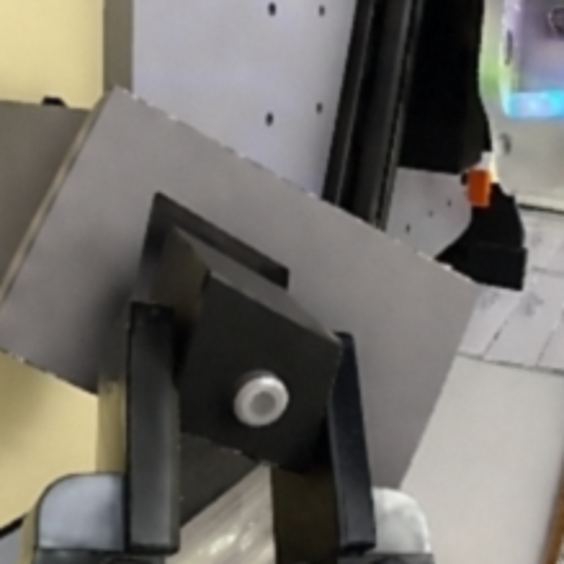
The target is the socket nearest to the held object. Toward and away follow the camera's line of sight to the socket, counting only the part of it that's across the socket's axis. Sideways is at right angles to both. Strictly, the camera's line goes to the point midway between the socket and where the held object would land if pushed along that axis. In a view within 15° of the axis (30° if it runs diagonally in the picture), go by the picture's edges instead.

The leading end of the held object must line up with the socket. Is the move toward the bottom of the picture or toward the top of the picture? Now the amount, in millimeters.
up, 2.0 mm

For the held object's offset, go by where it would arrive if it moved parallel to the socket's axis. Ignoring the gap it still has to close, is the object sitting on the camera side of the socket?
Yes

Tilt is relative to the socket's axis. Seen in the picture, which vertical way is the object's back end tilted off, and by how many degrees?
Down, 15°

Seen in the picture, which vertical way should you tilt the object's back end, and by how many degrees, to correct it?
Up, 15°
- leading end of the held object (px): (215, 321)
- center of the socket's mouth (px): (212, 308)
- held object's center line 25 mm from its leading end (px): (262, 384)
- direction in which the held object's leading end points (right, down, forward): [-0.32, -0.14, 0.94]
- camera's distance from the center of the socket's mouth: 14.1 cm
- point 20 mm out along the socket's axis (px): (249, 319)
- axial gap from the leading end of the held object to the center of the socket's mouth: 6.4 mm
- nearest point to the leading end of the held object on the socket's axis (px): (223, 312)
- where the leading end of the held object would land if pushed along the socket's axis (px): (205, 317)
